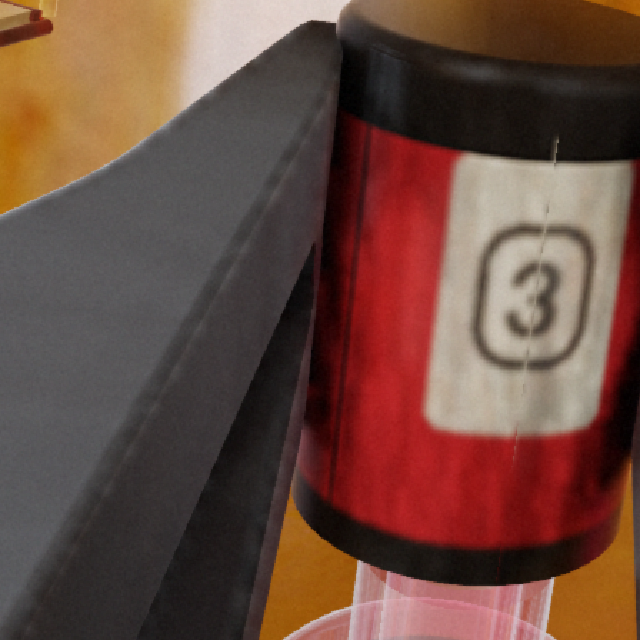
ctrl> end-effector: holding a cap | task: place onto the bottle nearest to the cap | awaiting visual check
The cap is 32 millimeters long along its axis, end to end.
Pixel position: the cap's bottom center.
(457, 493)
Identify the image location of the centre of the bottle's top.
(459, 548)
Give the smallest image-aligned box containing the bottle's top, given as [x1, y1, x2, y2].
[360, 492, 557, 609]
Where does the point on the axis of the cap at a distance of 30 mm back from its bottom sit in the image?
(516, 49)
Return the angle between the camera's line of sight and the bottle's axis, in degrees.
56°
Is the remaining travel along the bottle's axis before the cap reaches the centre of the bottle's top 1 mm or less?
No
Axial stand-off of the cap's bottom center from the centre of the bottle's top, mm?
3.9 mm
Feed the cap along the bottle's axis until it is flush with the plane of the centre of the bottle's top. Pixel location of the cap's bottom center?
(450, 545)
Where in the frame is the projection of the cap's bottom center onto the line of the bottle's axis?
(467, 495)
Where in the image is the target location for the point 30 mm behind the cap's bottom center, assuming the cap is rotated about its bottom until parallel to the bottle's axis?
(520, 58)
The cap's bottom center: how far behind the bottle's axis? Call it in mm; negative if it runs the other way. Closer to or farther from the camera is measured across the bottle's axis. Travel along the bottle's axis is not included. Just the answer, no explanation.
0.2
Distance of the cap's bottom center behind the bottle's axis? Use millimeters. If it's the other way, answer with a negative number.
0.2
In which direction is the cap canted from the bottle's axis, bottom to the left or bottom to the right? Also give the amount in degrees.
Right, 1°
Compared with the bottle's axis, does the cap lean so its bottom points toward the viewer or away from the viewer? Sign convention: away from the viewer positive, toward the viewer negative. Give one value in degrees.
-4
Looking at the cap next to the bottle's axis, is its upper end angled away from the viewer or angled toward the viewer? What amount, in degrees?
Away, 4°
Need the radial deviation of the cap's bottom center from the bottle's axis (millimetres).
0.6 mm
